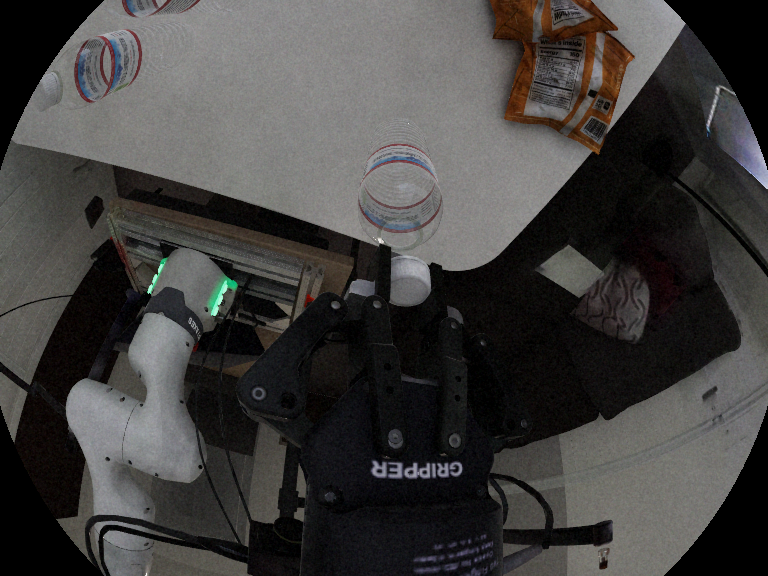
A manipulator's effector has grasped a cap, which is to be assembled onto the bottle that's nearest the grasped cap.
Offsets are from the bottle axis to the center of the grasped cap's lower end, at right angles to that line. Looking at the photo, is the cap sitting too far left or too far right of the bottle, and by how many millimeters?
Too far right, 2.5 mm
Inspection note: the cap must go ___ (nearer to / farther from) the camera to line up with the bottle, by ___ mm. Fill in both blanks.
Nearer to, 7.1 mm
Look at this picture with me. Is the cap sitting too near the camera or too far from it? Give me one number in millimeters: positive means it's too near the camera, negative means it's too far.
-7.1 mm
